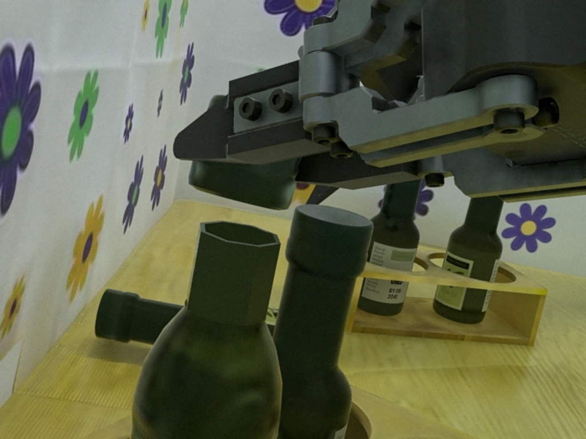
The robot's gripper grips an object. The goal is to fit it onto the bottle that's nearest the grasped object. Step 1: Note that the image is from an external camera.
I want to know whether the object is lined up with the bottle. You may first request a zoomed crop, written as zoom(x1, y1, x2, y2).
zoom(170, 120, 340, 290)
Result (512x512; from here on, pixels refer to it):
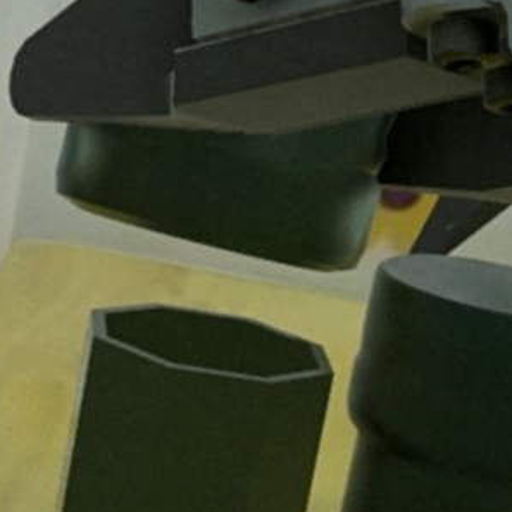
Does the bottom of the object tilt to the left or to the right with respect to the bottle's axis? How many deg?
4° left
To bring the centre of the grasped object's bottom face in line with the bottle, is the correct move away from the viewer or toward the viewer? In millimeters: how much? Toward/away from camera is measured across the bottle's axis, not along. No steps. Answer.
2.5 mm away
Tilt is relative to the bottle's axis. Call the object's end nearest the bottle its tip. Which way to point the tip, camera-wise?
Away from the camera.
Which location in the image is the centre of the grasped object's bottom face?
(204, 239)
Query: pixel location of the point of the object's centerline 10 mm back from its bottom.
(228, 142)
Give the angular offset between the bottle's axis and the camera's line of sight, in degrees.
75
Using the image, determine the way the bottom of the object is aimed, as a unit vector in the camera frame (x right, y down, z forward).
[-0.25, 0.97, 0.04]
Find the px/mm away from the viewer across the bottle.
2.5
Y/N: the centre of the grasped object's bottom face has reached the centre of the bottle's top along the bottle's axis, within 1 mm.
No
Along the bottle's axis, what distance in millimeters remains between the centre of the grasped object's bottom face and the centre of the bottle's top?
10.8 mm
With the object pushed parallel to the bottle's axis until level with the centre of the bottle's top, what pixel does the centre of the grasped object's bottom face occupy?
(184, 342)
